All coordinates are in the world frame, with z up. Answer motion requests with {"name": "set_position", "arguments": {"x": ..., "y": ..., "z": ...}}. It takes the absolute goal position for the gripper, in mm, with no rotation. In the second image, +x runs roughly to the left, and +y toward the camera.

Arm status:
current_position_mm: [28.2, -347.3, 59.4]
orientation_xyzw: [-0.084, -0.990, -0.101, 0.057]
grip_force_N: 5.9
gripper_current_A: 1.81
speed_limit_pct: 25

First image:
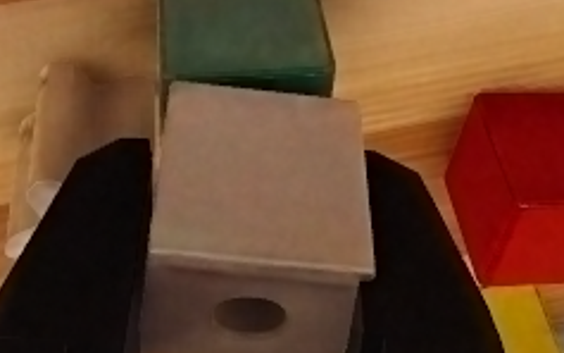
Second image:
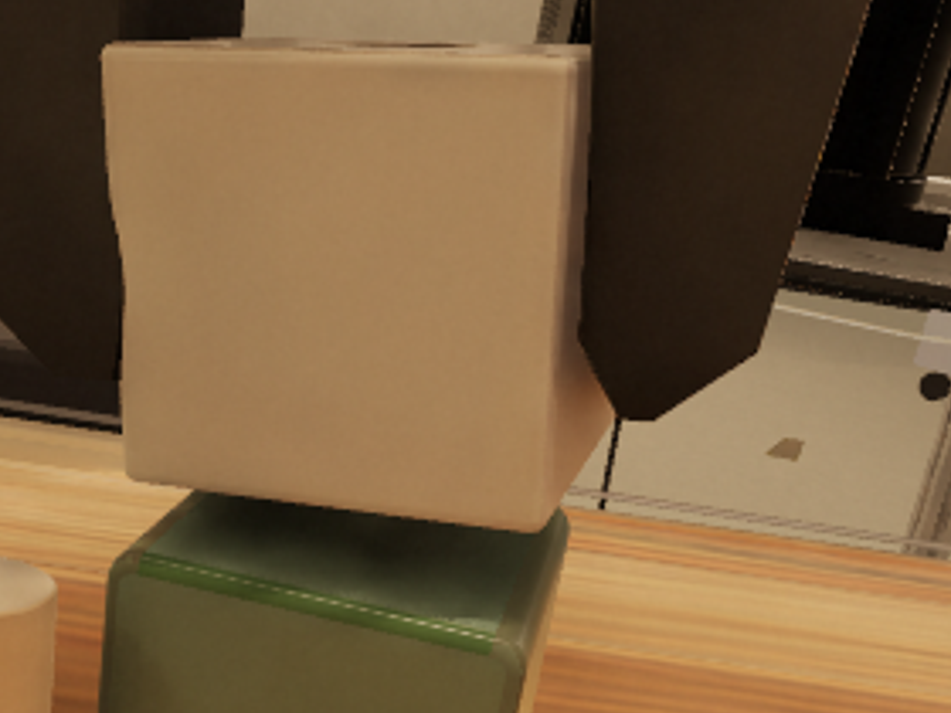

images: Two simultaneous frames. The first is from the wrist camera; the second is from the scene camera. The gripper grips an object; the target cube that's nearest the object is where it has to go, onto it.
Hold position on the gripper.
{"name": "set_position", "arguments": {"x": 28.2, "y": -347.3, "z": 59.4}}
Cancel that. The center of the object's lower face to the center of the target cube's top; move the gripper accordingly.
{"name": "set_position", "arguments": {"x": 29.2, "y": -344.1, "z": 54.3}}
